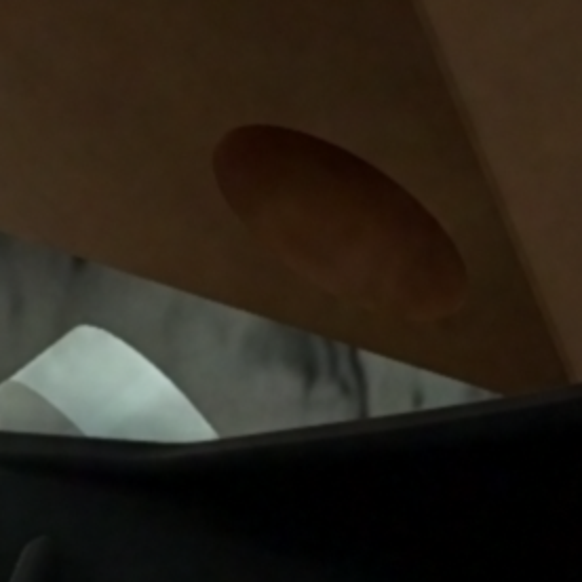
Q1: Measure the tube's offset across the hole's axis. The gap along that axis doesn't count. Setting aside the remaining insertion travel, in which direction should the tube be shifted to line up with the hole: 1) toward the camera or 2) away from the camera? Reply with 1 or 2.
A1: 2

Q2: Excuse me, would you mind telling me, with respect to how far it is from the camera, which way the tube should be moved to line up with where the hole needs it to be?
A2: Farther from the camera

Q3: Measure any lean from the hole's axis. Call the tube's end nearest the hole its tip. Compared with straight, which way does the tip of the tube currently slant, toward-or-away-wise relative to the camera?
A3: Away from the camera

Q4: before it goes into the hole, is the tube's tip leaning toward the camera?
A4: no

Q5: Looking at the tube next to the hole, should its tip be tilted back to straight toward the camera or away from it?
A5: Its tip should be tilted back toward the camera.

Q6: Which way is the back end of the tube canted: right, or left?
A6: It's canted left.

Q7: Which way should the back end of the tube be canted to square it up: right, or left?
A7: It should be canted right.
